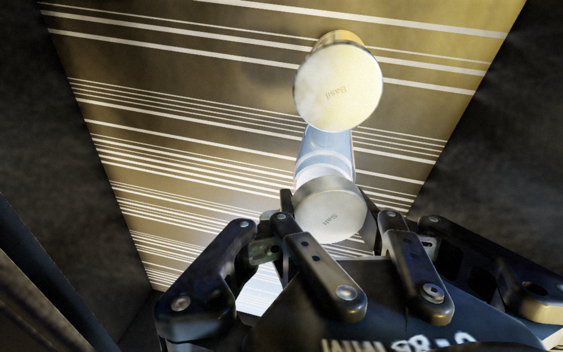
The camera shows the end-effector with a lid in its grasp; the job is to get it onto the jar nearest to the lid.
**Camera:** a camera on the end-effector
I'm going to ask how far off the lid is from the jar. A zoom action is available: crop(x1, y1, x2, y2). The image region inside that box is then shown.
crop(240, 90, 380, 230)
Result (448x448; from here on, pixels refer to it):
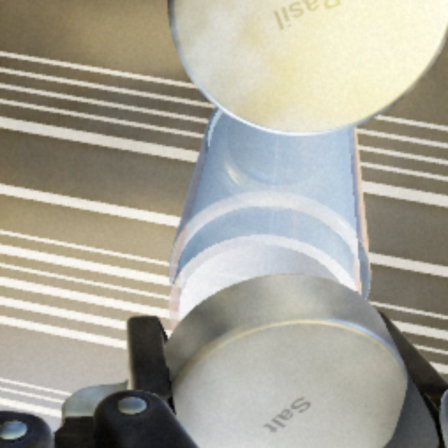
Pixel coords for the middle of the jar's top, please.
[266, 285]
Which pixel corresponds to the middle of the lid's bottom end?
[273, 365]
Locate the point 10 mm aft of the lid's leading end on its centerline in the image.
[283, 402]
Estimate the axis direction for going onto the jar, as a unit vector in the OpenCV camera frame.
[0.19, -0.56, 0.80]
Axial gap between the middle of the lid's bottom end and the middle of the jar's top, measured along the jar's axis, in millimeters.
23 mm
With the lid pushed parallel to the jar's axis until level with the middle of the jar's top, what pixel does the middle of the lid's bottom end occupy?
[278, 297]
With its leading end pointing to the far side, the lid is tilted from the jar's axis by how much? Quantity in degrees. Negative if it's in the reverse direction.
-1
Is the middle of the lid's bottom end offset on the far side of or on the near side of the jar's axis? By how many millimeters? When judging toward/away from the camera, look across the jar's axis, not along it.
far side, 3 mm
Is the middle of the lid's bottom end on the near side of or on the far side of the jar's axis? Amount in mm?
far side, 3 mm
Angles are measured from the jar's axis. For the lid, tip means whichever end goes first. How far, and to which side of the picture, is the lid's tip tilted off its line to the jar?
13° to the left
